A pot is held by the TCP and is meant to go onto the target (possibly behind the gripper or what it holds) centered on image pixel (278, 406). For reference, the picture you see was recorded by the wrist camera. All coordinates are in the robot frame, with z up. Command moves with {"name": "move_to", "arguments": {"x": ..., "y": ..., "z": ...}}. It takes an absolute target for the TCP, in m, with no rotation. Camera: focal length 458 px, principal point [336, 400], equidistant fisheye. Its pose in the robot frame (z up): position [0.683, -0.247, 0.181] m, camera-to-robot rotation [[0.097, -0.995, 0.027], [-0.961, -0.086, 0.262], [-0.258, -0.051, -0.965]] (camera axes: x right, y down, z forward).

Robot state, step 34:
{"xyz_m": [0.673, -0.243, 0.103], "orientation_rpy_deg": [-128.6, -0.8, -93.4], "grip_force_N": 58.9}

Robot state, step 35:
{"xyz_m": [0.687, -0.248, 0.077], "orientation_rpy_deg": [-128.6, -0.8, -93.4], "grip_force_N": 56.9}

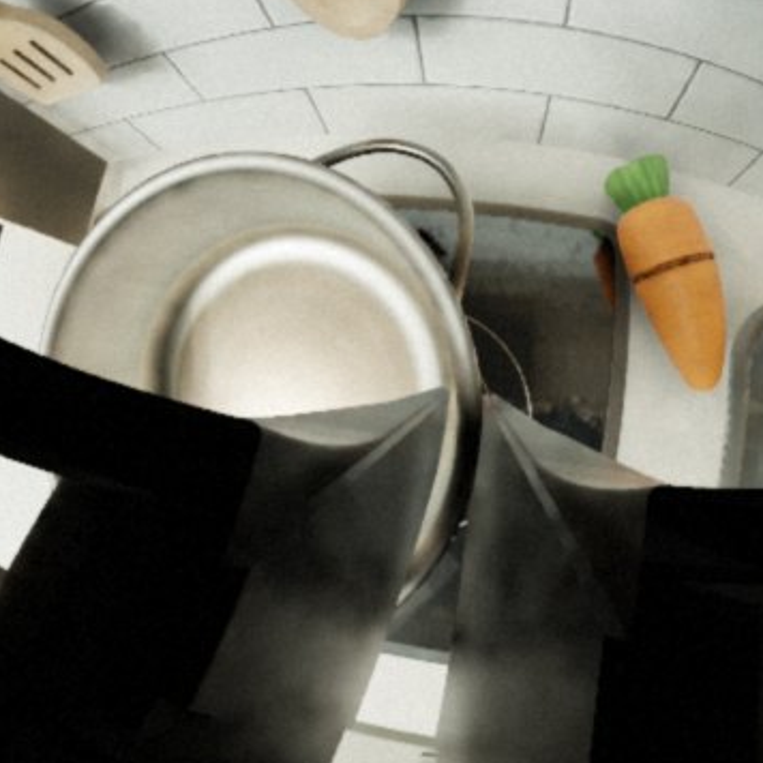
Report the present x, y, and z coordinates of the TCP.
[0.687, -0.248, 0.077]

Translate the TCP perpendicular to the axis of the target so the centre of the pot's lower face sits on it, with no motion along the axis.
{"name": "move_to", "arguments": {"x": 0.684, "y": -0.230, "z": 0.077}}

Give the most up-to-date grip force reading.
56.9 N
